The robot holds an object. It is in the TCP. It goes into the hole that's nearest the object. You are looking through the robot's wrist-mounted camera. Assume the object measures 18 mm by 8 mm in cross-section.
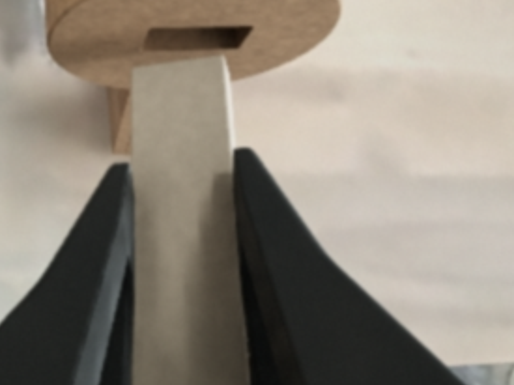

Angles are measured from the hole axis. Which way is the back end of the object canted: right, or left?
It's canted left.
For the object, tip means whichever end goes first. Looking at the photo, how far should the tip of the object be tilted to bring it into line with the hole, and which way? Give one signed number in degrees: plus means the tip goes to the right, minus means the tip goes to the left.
-4.2°
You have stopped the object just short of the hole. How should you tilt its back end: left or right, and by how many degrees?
Right, 4.2°
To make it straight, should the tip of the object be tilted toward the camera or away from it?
The tip should be tilted 10.0° toward the camera.
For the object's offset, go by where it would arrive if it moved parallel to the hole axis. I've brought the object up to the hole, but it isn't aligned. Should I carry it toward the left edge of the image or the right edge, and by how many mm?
The right edge, 4 mm
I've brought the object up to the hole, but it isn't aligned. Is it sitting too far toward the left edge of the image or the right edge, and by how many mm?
The left edge, 4 mm
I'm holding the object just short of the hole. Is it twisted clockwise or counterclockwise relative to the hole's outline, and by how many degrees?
Counterclockwise, 23.4 degrees.
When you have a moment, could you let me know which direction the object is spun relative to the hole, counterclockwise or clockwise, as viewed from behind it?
Counterclockwise
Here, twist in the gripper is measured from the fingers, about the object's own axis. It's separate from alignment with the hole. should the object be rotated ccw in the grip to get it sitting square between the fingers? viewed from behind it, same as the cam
no
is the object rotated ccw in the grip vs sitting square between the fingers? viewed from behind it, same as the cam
yes
